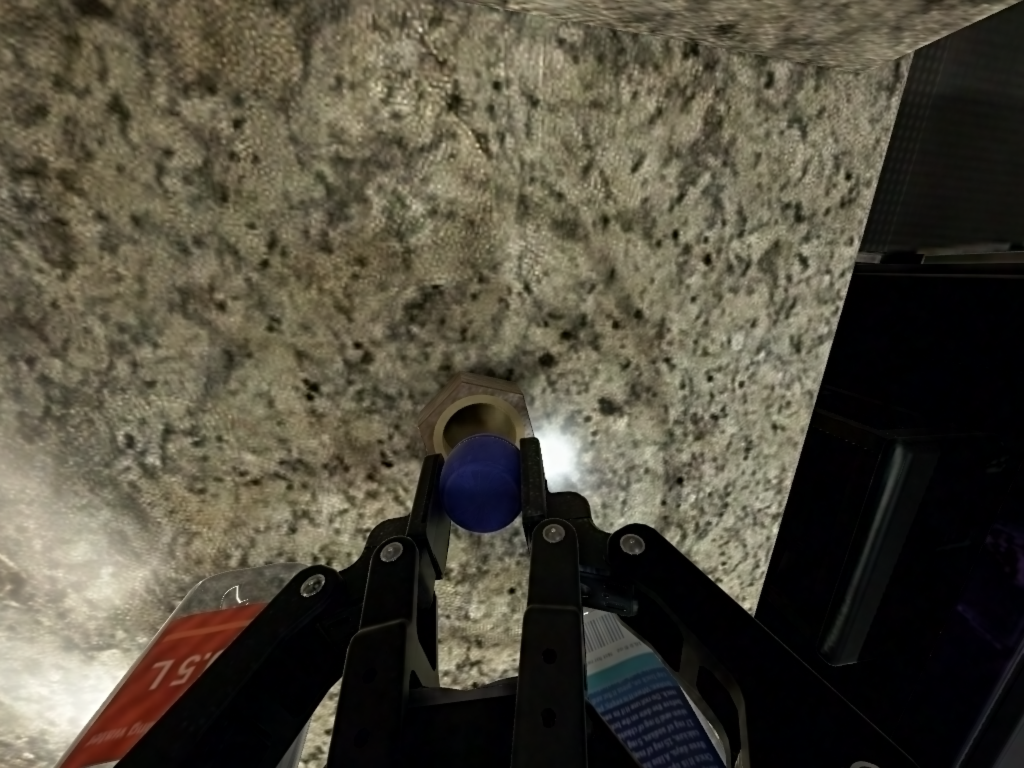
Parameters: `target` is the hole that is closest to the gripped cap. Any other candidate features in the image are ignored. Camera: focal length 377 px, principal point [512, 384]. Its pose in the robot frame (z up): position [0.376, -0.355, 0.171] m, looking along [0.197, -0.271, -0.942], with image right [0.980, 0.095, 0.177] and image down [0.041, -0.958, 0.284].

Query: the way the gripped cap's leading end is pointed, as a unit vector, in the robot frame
[0.18, -0.01, -0.98]
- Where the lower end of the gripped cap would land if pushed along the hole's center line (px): [480, 441]
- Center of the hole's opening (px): [480, 438]
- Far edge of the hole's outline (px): [487, 470]
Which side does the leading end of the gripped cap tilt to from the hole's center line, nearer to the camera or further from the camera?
Further
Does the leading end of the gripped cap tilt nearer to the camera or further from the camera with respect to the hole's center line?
Further
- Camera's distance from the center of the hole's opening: 16.8 cm
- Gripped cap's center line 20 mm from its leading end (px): [482, 497]
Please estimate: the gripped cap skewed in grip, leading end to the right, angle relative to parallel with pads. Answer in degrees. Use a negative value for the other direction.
-0.2
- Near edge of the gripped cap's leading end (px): [479, 432]
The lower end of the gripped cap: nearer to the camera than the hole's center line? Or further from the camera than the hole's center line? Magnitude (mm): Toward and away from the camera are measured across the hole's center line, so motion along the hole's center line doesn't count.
Further, 1.7 mm
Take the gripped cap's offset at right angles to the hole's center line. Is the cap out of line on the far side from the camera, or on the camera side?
On the far side from the camera, 1.7 mm.
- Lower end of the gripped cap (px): [486, 468]
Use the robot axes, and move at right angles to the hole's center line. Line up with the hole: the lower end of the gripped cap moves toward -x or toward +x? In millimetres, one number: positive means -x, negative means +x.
0.4
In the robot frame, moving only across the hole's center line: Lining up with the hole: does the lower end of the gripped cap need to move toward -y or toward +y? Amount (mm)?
+y, 1.6 mm
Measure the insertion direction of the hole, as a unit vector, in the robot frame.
[0.00, 0.00, -1.00]
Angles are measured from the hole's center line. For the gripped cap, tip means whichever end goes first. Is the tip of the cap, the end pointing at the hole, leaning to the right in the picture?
Yes
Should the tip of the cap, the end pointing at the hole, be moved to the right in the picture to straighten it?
No
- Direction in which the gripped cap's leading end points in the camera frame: [0.00, -0.26, 0.97]
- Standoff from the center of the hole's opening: 24.0 mm
